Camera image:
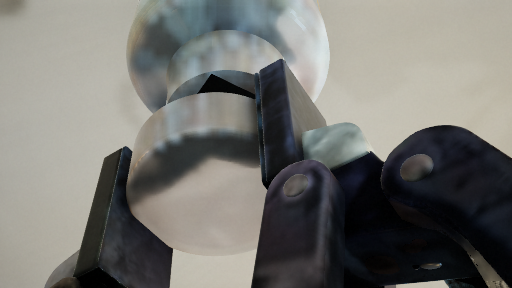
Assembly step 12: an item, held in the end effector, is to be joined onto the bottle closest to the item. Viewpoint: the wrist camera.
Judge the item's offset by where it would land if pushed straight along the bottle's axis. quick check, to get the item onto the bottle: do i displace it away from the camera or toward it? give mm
toward the camera, 4 mm

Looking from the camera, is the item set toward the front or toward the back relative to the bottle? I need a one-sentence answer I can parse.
It is set toward the back.

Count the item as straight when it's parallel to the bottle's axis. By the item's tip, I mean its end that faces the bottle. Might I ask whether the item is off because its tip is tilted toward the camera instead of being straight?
No

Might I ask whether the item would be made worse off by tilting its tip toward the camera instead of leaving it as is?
No

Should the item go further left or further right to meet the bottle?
right

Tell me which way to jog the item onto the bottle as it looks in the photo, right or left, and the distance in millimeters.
Right, 2 millimeters
